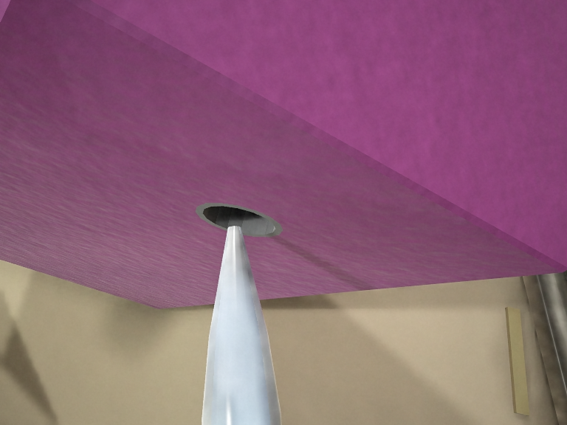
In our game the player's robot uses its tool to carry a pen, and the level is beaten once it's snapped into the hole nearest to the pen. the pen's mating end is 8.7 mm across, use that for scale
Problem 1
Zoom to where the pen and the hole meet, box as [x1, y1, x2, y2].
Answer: [30, 140, 310, 420]
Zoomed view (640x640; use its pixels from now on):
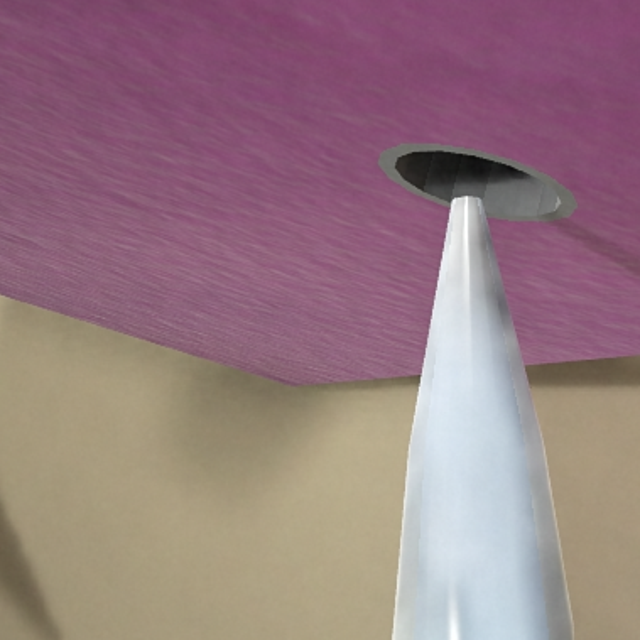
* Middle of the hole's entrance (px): (477, 185)
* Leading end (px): (466, 200)
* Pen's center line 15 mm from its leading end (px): (478, 485)
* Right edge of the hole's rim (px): (560, 205)
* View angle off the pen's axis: 73.5 degrees
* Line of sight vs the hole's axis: 72.1 degrees
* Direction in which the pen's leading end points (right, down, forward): [-0.06, -0.95, 0.30]
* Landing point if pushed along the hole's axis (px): (474, 172)

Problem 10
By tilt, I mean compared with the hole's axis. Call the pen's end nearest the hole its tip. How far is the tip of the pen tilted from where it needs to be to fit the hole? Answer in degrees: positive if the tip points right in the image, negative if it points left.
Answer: -15.8°

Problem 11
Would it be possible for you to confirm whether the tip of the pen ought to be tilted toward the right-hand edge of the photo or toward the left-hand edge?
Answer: It ought to be tilted toward the right-hand edge.

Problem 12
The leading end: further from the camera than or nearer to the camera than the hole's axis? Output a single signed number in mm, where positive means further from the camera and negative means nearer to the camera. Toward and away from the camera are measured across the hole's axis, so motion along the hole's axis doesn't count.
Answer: -2.1

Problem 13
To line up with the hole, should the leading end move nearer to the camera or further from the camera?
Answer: Further
